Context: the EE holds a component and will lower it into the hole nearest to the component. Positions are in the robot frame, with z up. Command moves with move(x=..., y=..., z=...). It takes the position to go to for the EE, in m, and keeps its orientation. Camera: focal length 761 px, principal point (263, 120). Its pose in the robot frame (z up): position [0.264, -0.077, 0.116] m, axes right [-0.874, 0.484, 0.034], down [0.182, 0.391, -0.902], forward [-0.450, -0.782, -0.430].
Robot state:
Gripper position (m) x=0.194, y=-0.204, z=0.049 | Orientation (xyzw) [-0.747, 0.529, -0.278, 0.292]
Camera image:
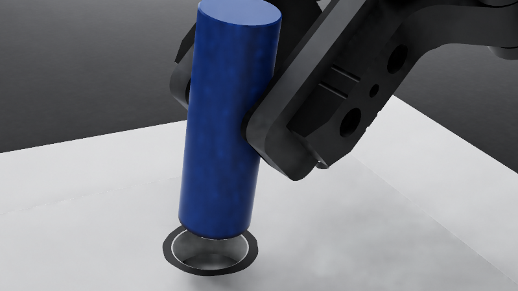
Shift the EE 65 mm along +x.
move(x=0.259, y=-0.204, z=0.049)

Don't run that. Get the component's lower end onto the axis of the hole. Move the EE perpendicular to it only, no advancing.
move(x=0.194, y=-0.206, z=0.049)
